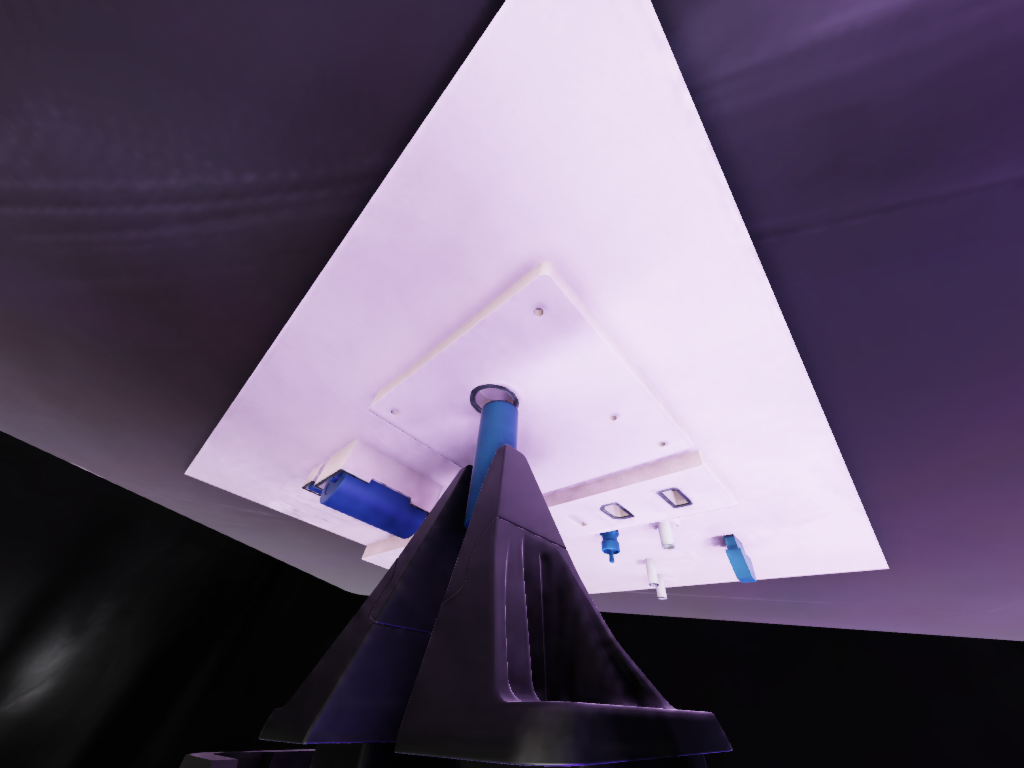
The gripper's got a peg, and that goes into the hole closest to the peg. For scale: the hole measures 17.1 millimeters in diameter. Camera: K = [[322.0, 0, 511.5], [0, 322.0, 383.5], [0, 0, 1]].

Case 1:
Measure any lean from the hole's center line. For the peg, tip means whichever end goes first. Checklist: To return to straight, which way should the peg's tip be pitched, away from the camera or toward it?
The tip should be pitched 4° toward the camera.
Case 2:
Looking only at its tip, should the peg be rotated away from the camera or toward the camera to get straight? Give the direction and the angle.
Toward the camera, 4°
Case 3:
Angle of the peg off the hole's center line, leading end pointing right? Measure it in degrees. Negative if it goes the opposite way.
-4
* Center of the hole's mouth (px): [494, 401]
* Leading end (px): [500, 412]
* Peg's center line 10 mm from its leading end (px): [498, 430]
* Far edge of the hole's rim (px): [491, 413]
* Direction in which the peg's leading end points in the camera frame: [0.04, -0.66, 0.75]
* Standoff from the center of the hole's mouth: 5.4 mm
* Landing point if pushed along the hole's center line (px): [501, 403]
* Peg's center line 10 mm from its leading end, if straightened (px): [496, 431]
